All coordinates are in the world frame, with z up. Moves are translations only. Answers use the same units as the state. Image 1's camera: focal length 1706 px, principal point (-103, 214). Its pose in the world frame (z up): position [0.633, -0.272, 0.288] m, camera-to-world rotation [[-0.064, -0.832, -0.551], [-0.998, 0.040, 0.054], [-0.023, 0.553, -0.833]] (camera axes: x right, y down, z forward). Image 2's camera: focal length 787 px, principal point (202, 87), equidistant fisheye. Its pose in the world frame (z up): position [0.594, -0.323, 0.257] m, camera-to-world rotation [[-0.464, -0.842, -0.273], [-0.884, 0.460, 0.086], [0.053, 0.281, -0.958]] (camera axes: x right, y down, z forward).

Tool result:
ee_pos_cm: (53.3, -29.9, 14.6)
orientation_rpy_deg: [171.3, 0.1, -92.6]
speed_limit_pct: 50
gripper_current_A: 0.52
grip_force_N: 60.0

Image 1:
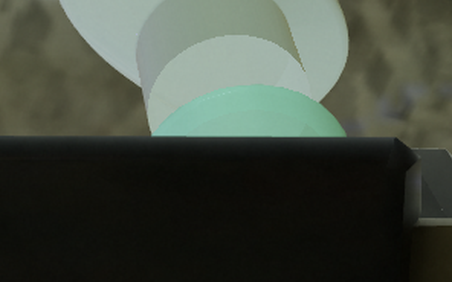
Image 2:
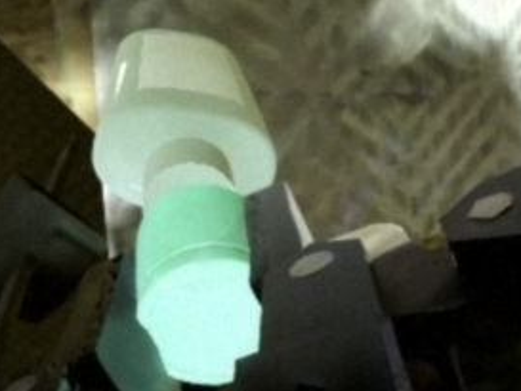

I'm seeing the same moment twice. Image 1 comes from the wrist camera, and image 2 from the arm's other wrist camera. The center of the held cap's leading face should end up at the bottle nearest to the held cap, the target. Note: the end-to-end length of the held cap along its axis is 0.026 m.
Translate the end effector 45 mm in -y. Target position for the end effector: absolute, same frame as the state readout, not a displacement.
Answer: (53.3, -34.4, 14.6)
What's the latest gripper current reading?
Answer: 0.52 A
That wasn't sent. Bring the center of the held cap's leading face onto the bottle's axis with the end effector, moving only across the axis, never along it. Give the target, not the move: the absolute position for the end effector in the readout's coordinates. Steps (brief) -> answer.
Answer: Now at (53.3, -29.9, 14.6)
Move by (0.3, 0.0, 0.0)
x: 53.3 + 0.3 = 53.6
y: -29.9 + 0.0 = -29.9
z: 14.6 + 0.0 = 14.6
Answer: (53.6, -29.9, 14.6)
